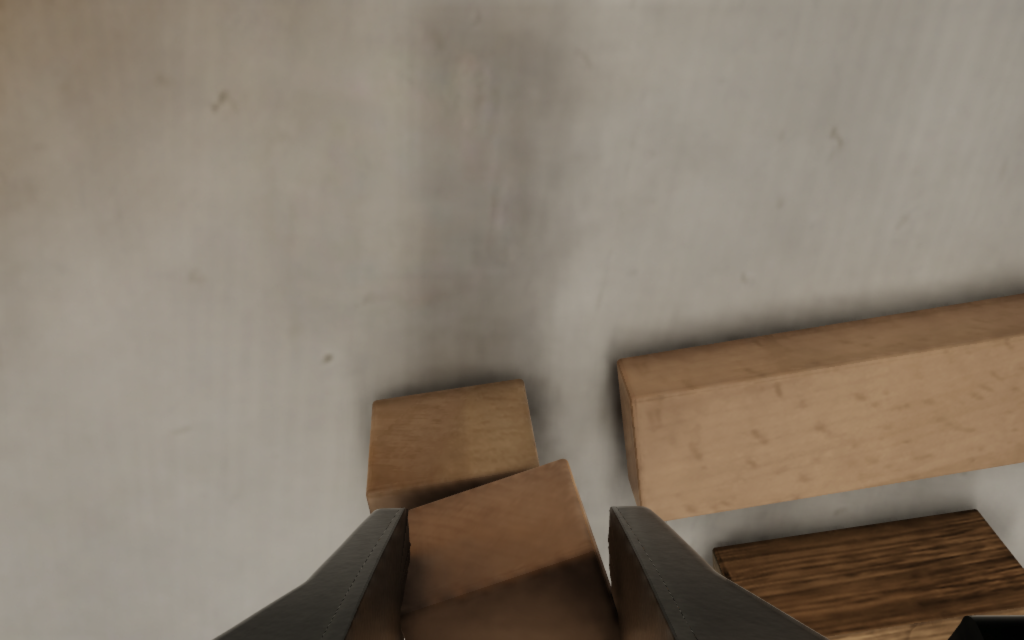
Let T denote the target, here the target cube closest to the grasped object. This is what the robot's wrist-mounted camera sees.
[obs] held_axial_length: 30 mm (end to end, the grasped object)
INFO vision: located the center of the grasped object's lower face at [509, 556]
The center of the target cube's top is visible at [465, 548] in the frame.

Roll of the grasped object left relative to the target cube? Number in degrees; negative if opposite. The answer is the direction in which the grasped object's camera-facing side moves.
10.3

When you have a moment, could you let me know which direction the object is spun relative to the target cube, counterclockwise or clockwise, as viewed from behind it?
Counterclockwise

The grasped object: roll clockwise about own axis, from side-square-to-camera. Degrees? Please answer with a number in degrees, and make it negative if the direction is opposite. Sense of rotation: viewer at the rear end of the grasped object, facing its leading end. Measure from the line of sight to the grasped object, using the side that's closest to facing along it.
-10.3

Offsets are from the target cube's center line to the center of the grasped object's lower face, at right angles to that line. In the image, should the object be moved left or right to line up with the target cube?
Left

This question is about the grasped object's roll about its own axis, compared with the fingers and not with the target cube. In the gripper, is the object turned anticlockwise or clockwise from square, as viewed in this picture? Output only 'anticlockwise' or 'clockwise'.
anticlockwise

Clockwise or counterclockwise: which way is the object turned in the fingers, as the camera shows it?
counterclockwise

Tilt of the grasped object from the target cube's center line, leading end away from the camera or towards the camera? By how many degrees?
away, 9.6°

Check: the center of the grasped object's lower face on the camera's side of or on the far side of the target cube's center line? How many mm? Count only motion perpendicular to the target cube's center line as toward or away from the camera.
camera's side, 1 mm

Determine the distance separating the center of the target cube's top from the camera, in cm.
18.1 cm

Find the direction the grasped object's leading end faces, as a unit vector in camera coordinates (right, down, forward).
[-0.09, -0.31, 0.95]

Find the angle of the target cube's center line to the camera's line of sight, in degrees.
40.5°

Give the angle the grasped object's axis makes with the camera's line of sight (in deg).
31.6°

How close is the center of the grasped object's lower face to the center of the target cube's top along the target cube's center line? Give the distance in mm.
4 mm

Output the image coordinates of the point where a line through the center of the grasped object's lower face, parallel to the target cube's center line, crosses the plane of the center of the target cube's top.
[507, 541]

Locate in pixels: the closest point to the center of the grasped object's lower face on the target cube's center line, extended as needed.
[466, 563]
